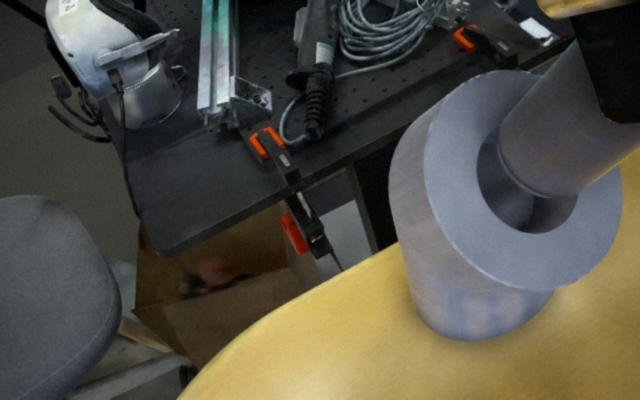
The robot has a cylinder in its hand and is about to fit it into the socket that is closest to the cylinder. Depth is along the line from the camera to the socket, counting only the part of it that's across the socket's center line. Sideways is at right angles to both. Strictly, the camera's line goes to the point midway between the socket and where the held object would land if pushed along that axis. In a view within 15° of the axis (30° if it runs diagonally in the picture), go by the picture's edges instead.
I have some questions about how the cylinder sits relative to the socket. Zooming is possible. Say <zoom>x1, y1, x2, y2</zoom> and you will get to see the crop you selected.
<zoom>370, 40, 640, 310</zoom>
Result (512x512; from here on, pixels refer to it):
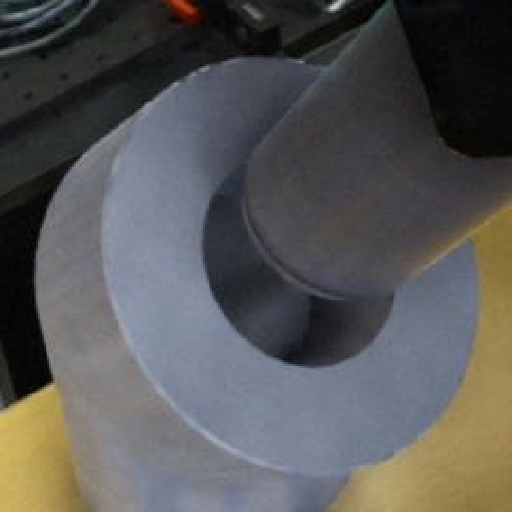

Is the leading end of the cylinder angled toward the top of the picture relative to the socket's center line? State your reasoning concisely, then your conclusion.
Leading end at [319, 223]
20 mm back along its center line: [402, 147]
If it were straight, that would be at [414, 180]
The difference has a component of 35.3 px toward the top of the picture
At about 7.96 px/mm, that's 35.3 / 7.96 = 4.4 mm
Its rear end leans asin(4.4 / 20) = 13° that way, so its leading end points toward the bottom of the picture
Answer: No

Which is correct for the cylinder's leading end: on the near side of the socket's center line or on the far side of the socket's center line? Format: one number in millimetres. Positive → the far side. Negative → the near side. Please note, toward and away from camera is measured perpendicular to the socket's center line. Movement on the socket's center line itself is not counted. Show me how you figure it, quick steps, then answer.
Leading end at [319, 223], socket at [301, 257]
Gap along the axis ≈ 5.0 mm
Pushed straight in, it lands at [298, 232]
Its miss has a component of 8.3 px to the far side
Scale that way ≈ 5.79 px/mm
Offset = 8.3 / 5.79 = 1.4 mm
Answer: 1.4

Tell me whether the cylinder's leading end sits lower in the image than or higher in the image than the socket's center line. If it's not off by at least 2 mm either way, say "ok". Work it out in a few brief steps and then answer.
Leading end at [319, 223], socket at [301, 257]
Gap along the axis ≈ 5.0 mm
Pushed straight in, it lands at [298, 232]
Its miss has a component of 23.8 px toward the top of the picture
Scale that way ≈ 6.95 px/mm
Offset = 23.8 / 6.95 = 3.4 mm
Answer: Higher

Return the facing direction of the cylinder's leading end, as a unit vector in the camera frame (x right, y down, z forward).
[-0.22, 0.42, 0.88]

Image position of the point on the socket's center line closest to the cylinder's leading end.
[322, 248]
